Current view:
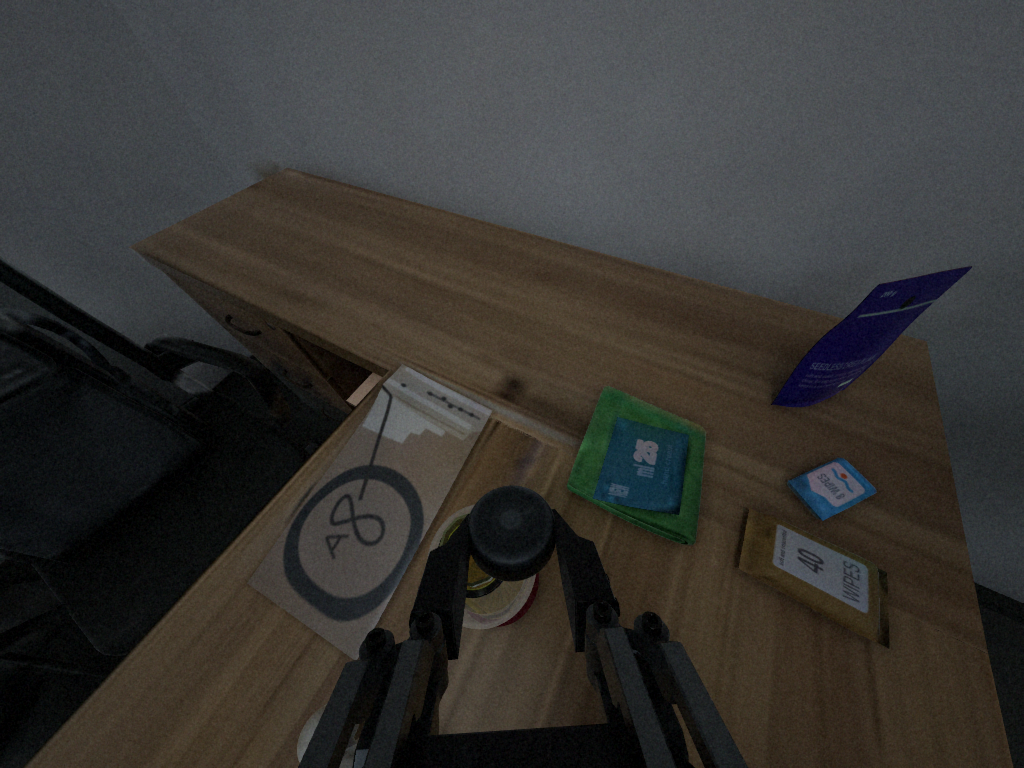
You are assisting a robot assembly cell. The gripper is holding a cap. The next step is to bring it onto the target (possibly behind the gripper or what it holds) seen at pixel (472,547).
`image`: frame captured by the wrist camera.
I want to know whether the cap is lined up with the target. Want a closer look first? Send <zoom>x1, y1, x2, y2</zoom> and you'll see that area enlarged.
<zoom>360, 430, 590, 660</zoom>
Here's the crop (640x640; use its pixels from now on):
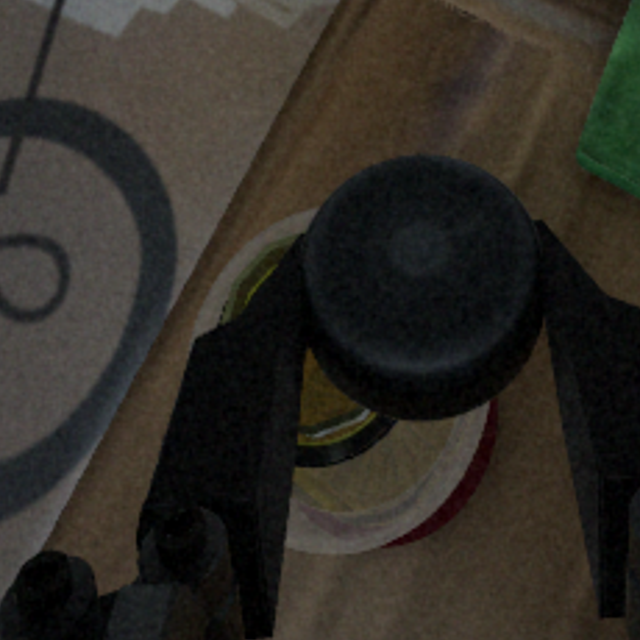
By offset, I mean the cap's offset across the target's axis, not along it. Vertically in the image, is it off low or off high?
High
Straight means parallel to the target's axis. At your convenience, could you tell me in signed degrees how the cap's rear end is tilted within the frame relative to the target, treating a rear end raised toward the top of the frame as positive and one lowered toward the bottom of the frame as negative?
+19°
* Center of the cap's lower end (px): (423, 292)
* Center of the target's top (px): (311, 326)
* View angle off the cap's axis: 29°
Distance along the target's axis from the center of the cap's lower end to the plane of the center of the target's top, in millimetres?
Unclear when looking along the axis: about 18 to 39 mm. A look from the side would settle it.
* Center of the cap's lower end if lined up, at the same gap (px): (294, 306)
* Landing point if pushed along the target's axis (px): (426, 313)
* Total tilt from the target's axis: 19°
